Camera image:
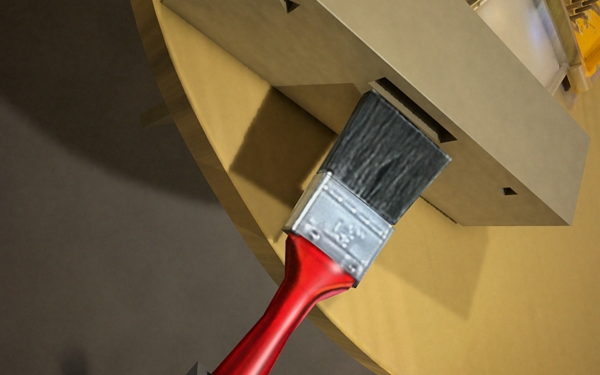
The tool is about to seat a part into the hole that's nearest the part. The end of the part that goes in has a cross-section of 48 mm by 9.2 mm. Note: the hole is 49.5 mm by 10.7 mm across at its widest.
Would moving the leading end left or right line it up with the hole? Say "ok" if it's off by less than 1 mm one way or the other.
ok
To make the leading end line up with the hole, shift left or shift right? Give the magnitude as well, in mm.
0.4 mm right
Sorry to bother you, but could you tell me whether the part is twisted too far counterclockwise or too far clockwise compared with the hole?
Counterclockwise
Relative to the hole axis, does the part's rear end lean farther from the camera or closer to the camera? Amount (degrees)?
1° farther
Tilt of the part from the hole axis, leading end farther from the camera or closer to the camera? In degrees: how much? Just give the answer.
1° closer
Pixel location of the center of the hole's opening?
(414, 112)
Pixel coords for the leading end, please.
(408, 126)
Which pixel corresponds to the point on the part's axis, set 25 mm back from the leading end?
(379, 170)
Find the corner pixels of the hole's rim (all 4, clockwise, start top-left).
(367, 83), (385, 76), (458, 140), (439, 143)
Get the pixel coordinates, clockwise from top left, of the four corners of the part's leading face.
(363, 92), (373, 87), (453, 159), (440, 161)
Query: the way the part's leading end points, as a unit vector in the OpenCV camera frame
[0.56, -0.79, 0.26]
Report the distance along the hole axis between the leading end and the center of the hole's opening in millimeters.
7.0 mm
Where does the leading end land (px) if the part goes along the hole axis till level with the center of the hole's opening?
(413, 113)
